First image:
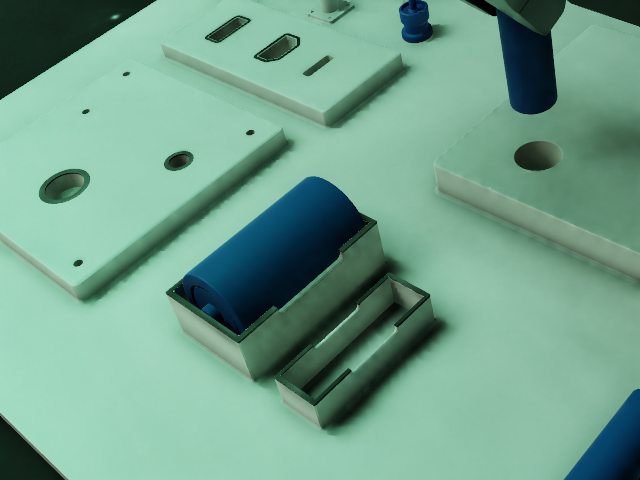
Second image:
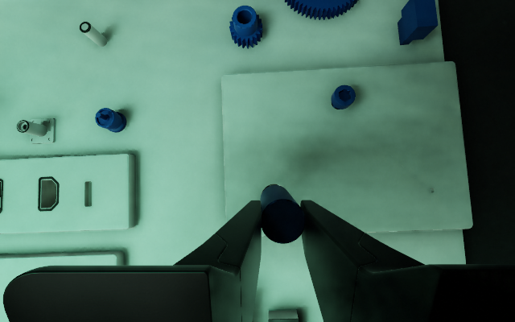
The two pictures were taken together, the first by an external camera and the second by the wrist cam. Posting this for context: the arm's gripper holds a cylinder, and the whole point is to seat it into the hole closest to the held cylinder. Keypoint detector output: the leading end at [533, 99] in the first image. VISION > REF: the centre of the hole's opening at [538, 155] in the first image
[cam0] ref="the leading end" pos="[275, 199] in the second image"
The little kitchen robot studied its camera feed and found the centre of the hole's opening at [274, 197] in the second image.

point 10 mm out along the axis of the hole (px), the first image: [536, 133]
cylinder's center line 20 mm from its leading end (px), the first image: [527, 54]
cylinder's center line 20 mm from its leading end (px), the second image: [277, 206]
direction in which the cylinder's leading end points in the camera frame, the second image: [0.01, -0.02, 1.00]
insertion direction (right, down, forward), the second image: [0.04, 0.09, 1.00]
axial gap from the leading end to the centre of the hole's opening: 24.8 mm
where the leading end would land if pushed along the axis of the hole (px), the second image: [274, 197]
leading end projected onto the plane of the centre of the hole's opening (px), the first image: [537, 155]
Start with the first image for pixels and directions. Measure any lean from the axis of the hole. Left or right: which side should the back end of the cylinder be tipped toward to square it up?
Right
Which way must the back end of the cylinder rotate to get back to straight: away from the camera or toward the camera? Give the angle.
Away from the camera, 6°
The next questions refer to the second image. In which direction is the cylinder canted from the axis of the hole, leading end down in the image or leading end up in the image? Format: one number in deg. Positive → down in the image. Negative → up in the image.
-6
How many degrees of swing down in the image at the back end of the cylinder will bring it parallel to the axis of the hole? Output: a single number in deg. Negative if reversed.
-6
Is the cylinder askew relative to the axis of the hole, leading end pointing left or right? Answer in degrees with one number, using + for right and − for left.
-2
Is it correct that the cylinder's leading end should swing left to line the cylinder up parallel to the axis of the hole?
no
